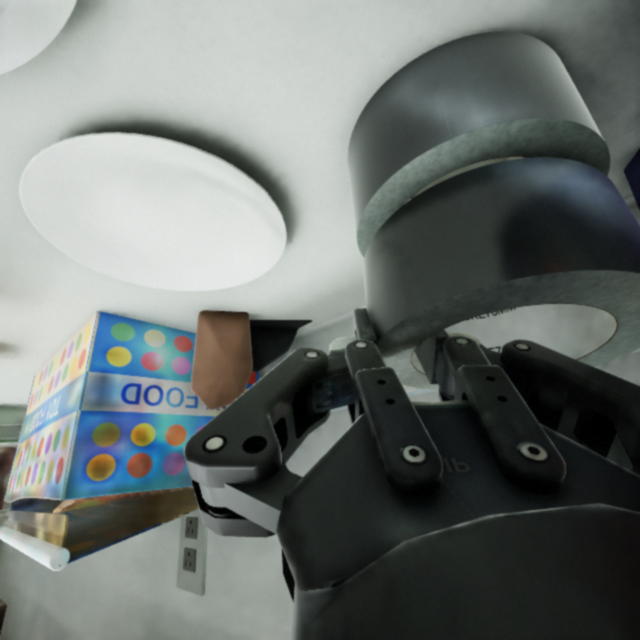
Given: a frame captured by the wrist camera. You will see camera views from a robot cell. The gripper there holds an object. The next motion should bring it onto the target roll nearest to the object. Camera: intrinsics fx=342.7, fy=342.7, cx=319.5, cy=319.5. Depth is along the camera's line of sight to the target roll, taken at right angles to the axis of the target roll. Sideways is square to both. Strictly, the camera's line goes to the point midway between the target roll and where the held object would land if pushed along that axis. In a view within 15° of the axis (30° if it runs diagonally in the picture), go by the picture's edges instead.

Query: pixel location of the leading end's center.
[477, 257]
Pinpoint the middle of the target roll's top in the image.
[469, 223]
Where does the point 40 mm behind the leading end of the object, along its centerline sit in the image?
[497, 328]
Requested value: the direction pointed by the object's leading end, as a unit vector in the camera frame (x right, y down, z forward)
[0.00, -0.87, 0.48]
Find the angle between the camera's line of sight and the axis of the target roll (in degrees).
57.2°
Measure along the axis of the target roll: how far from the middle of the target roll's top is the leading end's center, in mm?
12.1 mm
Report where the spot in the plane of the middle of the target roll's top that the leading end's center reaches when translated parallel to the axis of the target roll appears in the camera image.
[471, 237]
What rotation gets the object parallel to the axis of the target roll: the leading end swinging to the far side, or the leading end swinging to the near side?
Near side
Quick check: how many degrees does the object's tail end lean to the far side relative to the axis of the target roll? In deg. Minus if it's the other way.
-7.5
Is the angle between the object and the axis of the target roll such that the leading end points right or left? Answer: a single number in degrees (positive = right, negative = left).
0.2
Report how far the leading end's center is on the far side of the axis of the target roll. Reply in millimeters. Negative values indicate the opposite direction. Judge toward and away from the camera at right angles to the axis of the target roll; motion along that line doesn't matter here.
13.4
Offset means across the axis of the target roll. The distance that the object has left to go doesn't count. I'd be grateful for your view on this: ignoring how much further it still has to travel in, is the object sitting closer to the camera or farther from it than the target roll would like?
farther
